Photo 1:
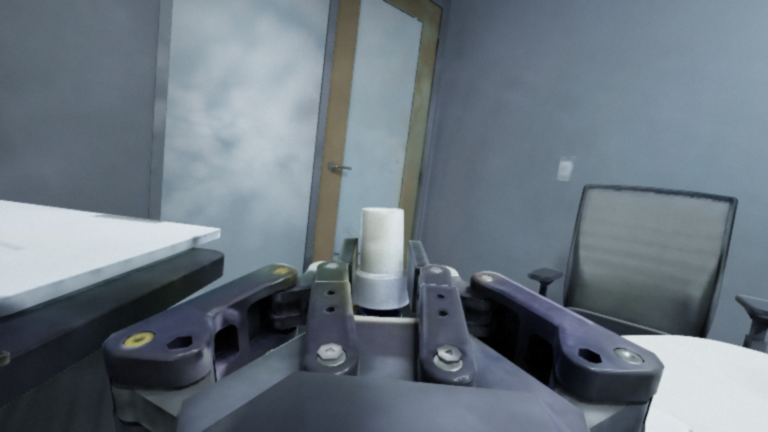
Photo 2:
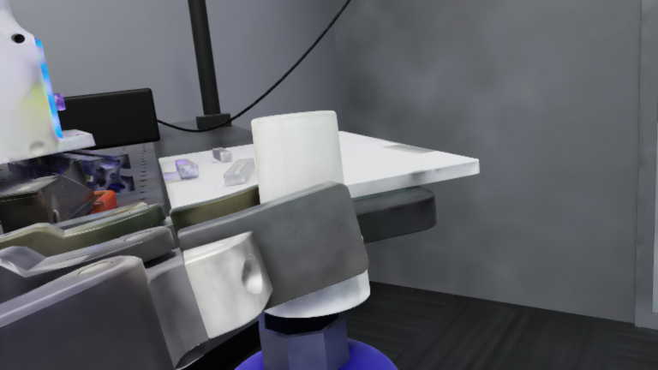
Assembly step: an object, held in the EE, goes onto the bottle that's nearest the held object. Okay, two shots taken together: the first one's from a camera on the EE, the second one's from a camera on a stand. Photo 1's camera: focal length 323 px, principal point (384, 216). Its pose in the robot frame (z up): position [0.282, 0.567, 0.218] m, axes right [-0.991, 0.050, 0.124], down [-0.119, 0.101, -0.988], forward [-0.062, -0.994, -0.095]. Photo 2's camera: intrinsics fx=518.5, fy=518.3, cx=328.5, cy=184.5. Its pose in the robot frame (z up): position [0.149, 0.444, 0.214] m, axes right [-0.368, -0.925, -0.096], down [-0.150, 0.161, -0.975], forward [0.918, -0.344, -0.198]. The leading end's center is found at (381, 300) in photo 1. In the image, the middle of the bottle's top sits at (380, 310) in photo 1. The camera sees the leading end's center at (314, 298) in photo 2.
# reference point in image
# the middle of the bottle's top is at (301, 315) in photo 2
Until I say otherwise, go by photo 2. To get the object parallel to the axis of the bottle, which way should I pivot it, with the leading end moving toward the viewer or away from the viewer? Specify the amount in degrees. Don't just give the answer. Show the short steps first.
If it were straight, the object would be seen about 66° from end-on
It's seen about 73° from end-on
Its top leans 73 - 66 = 7° away from the viewer, so its leading end points toward the viewer
=> 7° away

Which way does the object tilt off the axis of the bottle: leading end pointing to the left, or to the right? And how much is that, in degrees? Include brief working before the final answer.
Leading end at (314, 298)
30 mm back along its center line: (301, 182)
If it were straight, that would be at (302, 184)
The difference has a component of 0.3 px to the left
At about 4.01 px/mm, that's 0.3 / 4.01 = 0.1 mm
Its top leans asin(0.1 / 30) = 0° that way
=> 0°

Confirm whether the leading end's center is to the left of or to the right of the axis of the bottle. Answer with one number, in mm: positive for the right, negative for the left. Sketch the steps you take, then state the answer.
Leading end at (314, 298), bottle at (301, 315)
Gap along the axis ≈ 3.9 mm
Pushed straight on, it lands at (316, 312)
Its miss has a component of 15.7 px to the right
Scale that way ≈ 3.88 px/mm
Offset = 15.7 / 3.88 = 4.0 mm
=> 4.0

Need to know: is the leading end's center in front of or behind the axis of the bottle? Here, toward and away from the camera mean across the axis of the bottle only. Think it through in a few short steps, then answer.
Photo 2: leading end at (314, 298), bottle at (301, 315)
Photo 1: leading end at (381, 300), bottle at (380, 310)
Let g be the gap along the axis, d the offset away from photo 2's camera, and s the offset to the right in photo 2
s ≈ 4.0 mm
In photo 2 it looks 3.9 mm out along the axis: 0.91 g + 0.43 d - 0.01 s = 3.9
In photo 1 it looks -0.2 mm across the axis (right is positive): -0.98 d + 0.2 s = -0.2
Solving: g = 3.8 mm, d = 1.0 mm
=> Behind
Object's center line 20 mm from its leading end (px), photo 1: (381, 261)
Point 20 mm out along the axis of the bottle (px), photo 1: (385, 271)
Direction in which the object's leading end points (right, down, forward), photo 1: [-0.02, 1.00, 0.07]
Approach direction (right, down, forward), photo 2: [0.10, 0.98, 0.20]
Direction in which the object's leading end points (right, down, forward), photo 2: [0.11, 0.99, 0.09]
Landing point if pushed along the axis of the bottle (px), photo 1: (380, 307)
